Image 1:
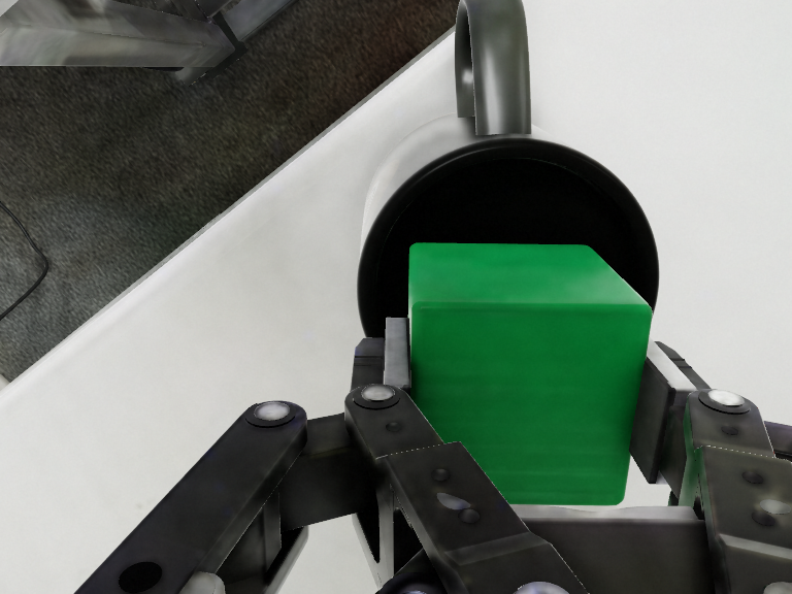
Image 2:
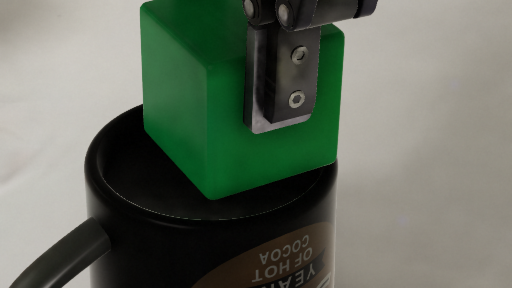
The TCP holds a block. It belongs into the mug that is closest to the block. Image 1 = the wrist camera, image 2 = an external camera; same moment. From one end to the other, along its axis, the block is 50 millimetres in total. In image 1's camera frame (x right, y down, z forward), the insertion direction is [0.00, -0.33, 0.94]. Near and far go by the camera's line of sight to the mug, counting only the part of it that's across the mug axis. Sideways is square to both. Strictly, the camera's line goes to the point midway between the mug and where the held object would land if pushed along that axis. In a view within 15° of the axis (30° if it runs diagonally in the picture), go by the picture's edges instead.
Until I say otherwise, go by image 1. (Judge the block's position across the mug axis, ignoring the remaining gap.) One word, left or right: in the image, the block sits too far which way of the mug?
left
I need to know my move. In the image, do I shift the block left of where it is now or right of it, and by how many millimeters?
Right of it, 7.1 mm
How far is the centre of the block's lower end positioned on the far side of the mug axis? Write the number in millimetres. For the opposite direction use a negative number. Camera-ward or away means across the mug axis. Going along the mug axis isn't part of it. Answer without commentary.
6.1
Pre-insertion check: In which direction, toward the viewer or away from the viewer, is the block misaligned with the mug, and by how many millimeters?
Away from the viewer, 6.1 mm
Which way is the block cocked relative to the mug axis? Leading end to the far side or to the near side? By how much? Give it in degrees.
0 degrees
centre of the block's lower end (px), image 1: [494, 325]
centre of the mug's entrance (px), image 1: [508, 295]
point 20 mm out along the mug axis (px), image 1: [521, 321]
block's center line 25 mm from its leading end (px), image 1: [507, 363]
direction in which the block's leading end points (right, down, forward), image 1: [0.01, -0.34, 0.94]
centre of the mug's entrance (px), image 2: [211, 152]
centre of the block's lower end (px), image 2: [238, 146]
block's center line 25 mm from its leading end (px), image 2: [239, 83]
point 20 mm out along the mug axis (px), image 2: [211, 102]
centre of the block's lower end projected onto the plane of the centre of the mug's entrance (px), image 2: [238, 151]
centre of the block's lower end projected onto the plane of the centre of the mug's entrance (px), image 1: [493, 323]
